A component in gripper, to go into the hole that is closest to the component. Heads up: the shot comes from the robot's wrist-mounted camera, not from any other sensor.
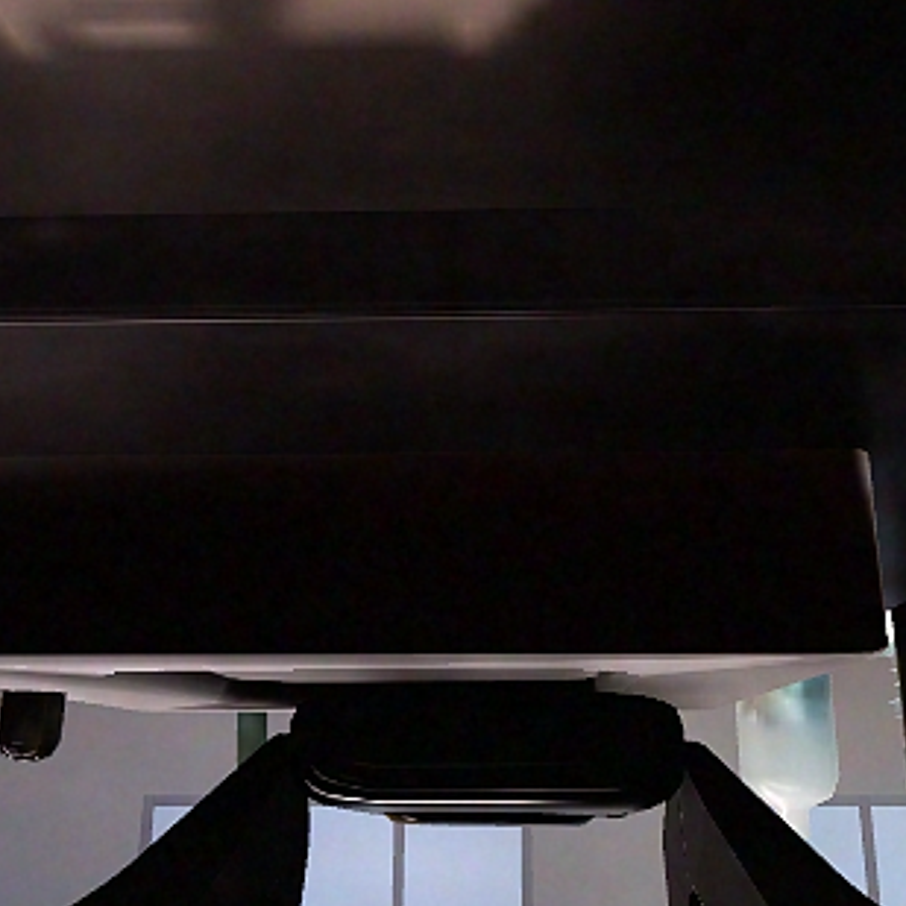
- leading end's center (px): [490, 715]
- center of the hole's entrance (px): [394, 692]
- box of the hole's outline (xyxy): [72, 669, 649, 706]
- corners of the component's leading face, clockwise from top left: [277, 687], [692, 690], [642, 735], [349, 732]
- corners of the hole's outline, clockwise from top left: [72, 670], [649, 669], [604, 705], [232, 706]
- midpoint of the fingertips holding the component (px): [487, 783]
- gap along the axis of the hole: 2 mm
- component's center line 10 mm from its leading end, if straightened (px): [490, 810]
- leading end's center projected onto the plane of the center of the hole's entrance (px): [490, 696]
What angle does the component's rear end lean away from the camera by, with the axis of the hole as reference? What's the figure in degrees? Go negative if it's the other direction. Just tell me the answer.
-3
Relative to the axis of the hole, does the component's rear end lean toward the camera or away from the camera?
toward
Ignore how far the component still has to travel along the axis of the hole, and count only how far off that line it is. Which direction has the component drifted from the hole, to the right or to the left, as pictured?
It has drifted to the right.
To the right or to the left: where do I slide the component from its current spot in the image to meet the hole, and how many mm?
To the left, 10 mm
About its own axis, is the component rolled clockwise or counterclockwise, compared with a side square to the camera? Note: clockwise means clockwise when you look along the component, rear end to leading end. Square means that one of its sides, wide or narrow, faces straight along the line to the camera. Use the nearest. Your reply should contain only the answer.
counterclockwise
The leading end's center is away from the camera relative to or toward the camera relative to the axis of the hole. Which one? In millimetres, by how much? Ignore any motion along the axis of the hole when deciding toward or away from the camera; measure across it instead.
Can't tell exactly from this view: probably between 2 mm toward and 14 mm away. A closer look or another angle would help.
